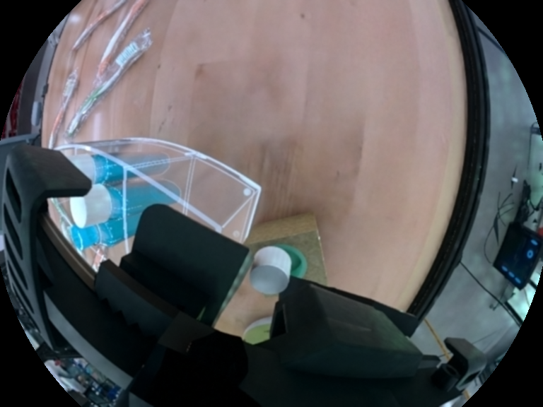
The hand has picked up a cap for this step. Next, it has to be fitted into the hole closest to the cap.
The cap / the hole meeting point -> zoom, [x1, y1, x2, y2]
[210, 190, 310, 290]
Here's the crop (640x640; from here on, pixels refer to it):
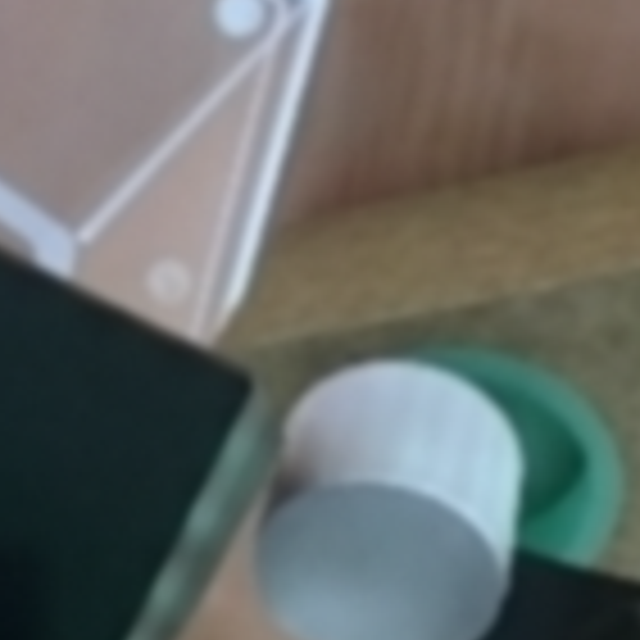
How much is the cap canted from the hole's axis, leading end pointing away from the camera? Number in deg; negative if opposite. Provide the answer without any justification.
-1.3
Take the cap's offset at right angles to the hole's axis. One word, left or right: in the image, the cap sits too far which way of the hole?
left
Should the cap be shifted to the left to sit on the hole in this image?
No
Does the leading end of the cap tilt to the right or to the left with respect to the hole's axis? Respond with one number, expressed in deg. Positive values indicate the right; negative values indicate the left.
-1.4
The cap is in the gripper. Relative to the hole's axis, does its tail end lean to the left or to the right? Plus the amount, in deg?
right, 1.4°
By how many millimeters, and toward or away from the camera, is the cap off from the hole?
9 mm toward the camera.
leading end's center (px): x=401, y=461
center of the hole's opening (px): x=459, y=488
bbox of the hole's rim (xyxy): [327, 374, 592, 589]
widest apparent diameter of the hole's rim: 265 px
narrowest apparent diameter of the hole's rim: 213 px
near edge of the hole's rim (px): x=483, y=377
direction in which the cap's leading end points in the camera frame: [0.12, -0.31, 0.94]
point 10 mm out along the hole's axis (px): x=449, y=544
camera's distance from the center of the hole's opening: 13.4 cm
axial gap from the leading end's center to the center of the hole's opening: 10 mm
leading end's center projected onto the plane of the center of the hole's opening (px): x=414, y=409
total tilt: 1.9°
